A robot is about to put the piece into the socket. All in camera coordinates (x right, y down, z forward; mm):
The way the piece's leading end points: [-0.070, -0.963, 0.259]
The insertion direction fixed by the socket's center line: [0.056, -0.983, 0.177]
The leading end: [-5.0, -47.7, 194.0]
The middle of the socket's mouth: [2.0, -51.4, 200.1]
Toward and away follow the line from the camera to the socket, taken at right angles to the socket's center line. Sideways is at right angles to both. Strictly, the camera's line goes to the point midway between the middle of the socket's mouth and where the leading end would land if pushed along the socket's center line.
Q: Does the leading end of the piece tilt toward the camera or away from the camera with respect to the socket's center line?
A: away
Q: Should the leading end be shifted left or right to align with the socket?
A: right
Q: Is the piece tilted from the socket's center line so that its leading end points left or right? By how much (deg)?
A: 7.0° left
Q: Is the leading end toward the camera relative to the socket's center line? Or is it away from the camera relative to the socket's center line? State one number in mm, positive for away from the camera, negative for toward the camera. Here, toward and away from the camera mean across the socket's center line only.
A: -5
